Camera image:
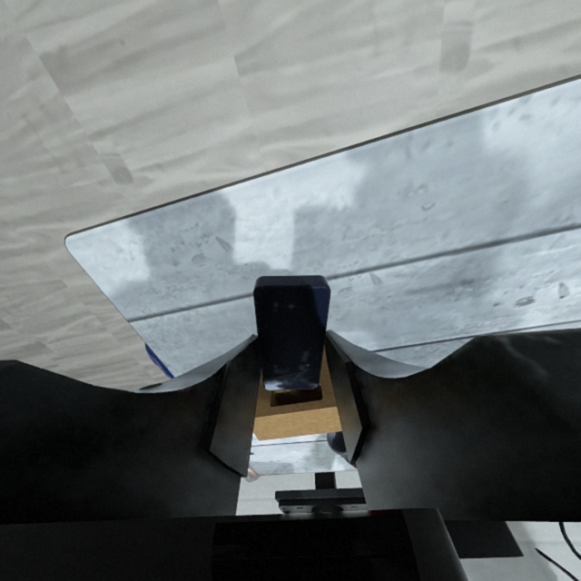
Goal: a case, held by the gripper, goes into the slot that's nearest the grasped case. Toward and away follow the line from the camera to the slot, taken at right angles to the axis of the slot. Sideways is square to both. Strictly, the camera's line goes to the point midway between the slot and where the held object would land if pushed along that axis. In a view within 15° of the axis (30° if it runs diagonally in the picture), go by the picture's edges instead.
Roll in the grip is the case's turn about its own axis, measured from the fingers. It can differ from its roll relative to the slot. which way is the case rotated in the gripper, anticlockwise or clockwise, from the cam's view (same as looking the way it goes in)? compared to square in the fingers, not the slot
anticlockwise
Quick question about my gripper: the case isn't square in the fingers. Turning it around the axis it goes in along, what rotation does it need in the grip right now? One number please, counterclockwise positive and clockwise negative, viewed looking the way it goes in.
-2°
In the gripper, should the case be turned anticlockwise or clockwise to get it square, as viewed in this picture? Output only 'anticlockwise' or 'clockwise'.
clockwise
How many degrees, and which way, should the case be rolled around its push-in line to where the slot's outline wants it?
3° clockwise.
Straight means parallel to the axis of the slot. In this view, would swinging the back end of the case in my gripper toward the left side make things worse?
No
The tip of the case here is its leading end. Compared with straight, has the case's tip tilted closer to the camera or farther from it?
Farther from the camera.
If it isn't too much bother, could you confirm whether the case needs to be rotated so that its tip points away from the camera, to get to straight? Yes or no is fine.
No
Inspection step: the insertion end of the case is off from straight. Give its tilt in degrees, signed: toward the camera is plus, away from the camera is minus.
-6°
